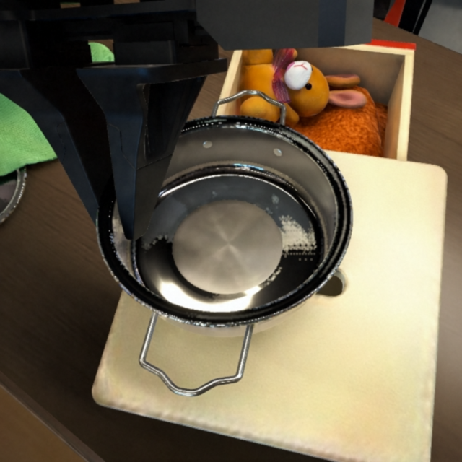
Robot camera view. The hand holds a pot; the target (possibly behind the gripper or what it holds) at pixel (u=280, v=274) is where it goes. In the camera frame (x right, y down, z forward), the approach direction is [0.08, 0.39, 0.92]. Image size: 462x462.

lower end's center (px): (227, 244)
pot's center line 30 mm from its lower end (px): (223, 205)
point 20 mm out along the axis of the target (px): (281, 261)
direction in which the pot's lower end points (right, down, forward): [0.04, 0.54, 0.84]
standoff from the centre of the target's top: 24 mm
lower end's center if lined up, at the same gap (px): (281, 257)
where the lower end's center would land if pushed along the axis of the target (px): (231, 263)
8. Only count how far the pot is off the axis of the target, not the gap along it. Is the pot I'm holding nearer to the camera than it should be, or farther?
It's farther than it should be.
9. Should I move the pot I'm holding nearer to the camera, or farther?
I should move it nearer.
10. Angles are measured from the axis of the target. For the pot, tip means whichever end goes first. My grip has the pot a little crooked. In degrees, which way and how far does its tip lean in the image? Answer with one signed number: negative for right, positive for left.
3°
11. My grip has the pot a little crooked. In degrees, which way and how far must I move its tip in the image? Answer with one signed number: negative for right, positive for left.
-3°
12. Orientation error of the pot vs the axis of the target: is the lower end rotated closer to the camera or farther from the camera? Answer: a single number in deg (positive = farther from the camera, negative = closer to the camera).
-10
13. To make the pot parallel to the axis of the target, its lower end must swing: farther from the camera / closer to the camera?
farther
